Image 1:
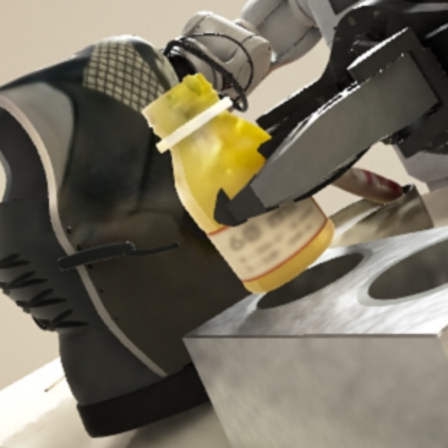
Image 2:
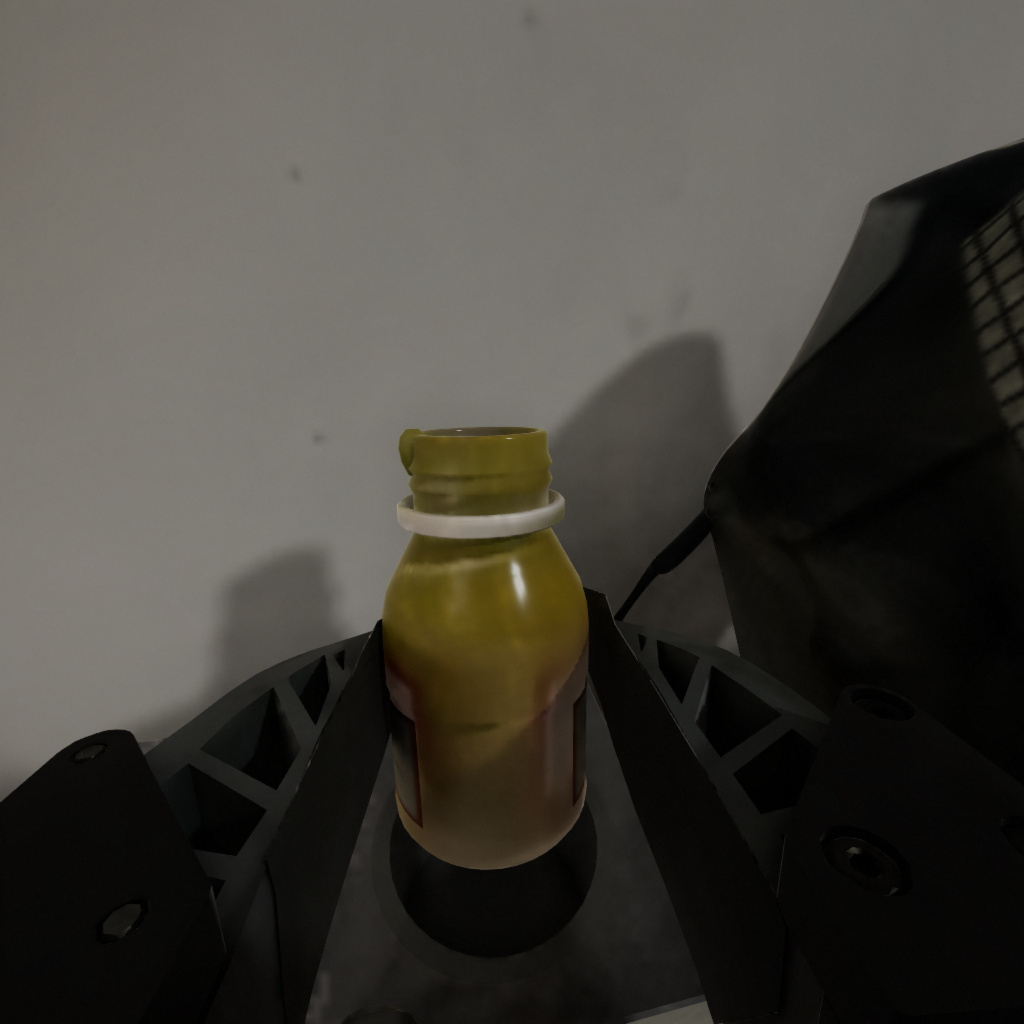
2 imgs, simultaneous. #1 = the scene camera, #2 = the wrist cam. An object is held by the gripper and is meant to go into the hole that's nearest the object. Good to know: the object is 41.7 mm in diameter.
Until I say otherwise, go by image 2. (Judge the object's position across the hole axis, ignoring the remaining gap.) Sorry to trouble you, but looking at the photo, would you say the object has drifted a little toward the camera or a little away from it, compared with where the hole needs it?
away

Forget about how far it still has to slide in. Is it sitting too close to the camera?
No

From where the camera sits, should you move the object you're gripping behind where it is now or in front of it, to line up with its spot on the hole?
In front

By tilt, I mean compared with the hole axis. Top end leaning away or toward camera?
away

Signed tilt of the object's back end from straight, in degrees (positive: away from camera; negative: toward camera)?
+13°
